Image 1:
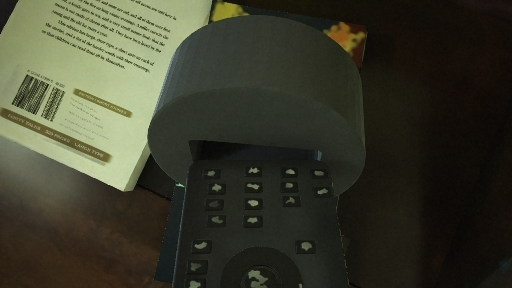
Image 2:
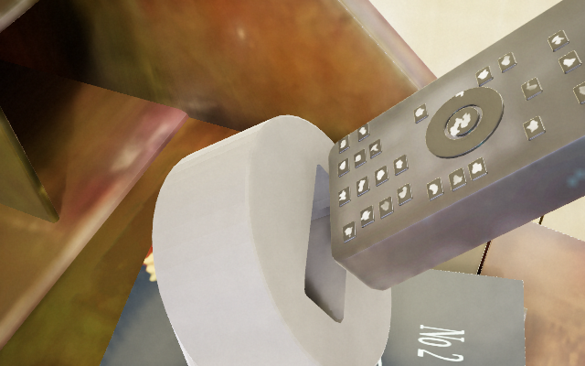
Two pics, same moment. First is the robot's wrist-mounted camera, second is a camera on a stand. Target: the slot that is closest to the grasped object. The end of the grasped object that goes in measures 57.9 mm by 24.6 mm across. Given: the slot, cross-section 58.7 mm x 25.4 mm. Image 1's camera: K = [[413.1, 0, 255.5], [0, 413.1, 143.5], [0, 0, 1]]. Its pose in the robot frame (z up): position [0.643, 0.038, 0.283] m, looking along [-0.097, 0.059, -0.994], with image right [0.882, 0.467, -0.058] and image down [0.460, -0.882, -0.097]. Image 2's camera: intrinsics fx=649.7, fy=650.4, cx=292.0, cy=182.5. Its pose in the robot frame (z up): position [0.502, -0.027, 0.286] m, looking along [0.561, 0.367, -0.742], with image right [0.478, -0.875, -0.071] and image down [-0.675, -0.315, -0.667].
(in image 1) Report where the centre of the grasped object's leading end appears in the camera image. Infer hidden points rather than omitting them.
(258, 175)
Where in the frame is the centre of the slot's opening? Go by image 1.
(254, 160)
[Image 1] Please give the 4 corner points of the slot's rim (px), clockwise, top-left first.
(187, 138), (322, 150), (315, 180), (194, 169)
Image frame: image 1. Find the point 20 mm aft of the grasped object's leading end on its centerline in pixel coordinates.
(259, 214)
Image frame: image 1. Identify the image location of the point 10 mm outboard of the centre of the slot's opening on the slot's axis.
(251, 179)
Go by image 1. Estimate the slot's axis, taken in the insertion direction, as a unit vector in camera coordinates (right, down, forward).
[0.11, -0.81, 0.58]
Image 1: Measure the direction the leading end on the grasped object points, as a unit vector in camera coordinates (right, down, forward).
[-0.01, -0.73, 0.68]
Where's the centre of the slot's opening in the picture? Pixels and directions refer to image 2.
(329, 240)
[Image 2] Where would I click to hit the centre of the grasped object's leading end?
(348, 218)
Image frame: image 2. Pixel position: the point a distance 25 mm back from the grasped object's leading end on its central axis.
(406, 185)
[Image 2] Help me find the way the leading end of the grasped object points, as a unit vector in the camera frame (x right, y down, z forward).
[-0.75, 0.46, 0.47]
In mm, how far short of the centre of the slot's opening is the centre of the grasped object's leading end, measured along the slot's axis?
10.7 mm
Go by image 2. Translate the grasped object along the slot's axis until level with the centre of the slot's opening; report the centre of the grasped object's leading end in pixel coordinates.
(322, 226)
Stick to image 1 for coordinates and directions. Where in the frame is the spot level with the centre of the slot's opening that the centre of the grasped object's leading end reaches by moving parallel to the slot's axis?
(261, 155)
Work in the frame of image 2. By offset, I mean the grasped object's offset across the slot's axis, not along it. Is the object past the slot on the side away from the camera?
No
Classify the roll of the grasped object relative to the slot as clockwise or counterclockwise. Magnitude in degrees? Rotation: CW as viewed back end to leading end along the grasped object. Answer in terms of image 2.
0°
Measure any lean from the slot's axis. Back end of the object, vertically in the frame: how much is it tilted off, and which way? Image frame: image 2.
10°, up
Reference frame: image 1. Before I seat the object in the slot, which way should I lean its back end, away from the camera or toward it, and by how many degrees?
Away from the camera, by 8 degrees.
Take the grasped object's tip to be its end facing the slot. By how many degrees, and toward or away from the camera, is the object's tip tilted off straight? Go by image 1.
8 degrees, away from the camera.
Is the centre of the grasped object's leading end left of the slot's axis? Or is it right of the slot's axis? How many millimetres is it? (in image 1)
2.7 mm right
